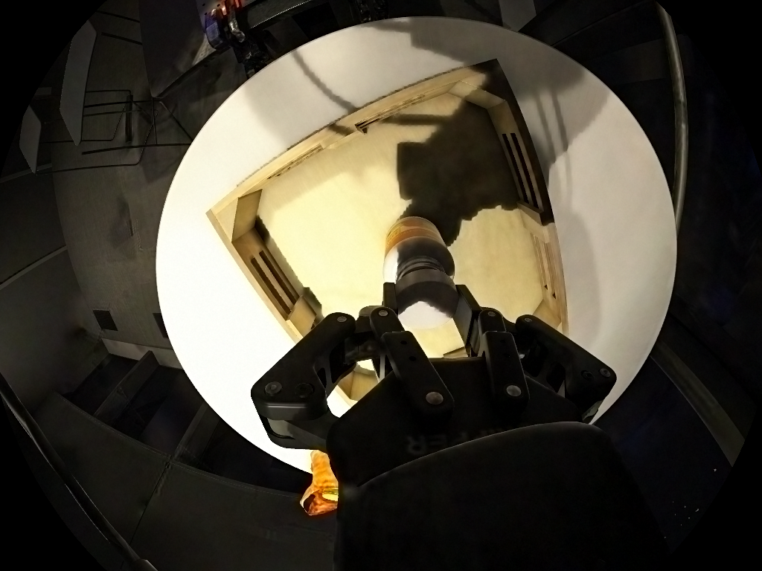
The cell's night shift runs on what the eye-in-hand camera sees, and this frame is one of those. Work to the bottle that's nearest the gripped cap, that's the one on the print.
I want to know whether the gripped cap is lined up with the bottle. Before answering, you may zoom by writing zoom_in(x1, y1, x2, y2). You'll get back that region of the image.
zoom_in(360, 230, 470, 340)
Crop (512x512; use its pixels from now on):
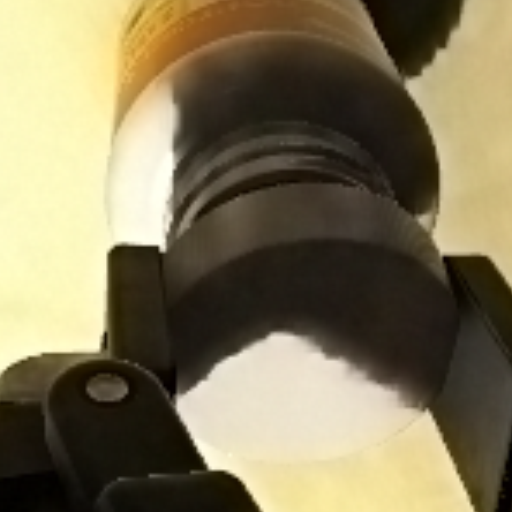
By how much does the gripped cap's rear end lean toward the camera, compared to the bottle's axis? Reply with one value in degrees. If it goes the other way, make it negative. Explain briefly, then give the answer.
If it were straight, the gripped cap would be seen about 31° from end-on
It's seen about 42° from end-on
Its rear end leans 42 - 31 = 11° away from the camera, so its leading end points toward the camera
So: -11
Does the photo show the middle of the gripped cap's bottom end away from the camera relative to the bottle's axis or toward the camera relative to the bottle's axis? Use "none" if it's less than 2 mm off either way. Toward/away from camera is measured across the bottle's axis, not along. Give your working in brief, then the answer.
Leading end at [298, 304], bottle at [290, 277]
Gap along the axis ≈ 17.3 mm
Pushed straight on, it lands at [286, 245]
Its miss has a component of 31.5 px toward the camera
Scale that way ≈ 5.97 px/mm
Offset = 31.5 / 5.97 = 5.3 mm
So: toward
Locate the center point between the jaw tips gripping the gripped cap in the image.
[295, 310]
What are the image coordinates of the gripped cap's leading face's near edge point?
[273, 185]
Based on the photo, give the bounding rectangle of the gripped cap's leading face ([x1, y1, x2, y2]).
[147, 181, 445, 410]
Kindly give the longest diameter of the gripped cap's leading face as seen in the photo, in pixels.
300 px
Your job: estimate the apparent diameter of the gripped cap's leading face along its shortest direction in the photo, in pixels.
225 px
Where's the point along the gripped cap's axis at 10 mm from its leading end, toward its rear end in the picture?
[307, 356]
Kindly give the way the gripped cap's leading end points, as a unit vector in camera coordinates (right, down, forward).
[0.00, -0.63, 0.78]
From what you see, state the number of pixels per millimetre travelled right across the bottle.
6.7
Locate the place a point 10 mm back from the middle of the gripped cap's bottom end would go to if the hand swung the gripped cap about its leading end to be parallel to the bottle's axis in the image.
[305, 344]
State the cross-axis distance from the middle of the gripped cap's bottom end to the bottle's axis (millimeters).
5.3 mm
